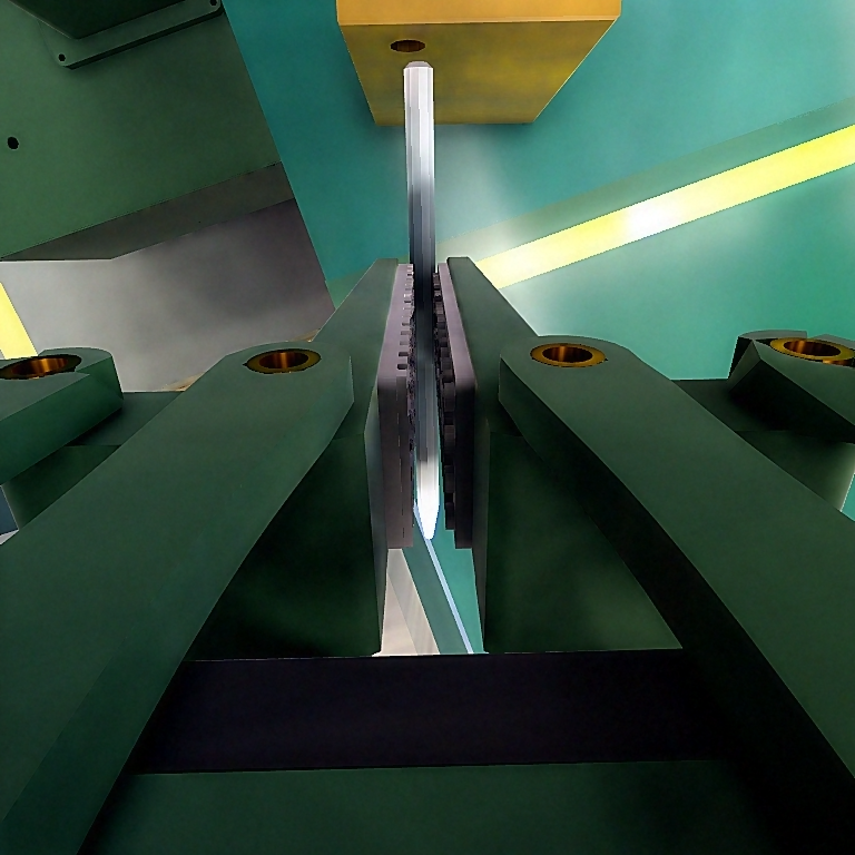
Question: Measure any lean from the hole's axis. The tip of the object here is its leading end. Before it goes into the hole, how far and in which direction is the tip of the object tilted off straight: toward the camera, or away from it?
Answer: 6° toward the camera
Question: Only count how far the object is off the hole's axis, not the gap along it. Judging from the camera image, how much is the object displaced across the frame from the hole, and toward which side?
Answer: 1.8 mm toward the right
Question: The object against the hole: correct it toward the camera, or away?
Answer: away
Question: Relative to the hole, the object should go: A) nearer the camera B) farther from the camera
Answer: B
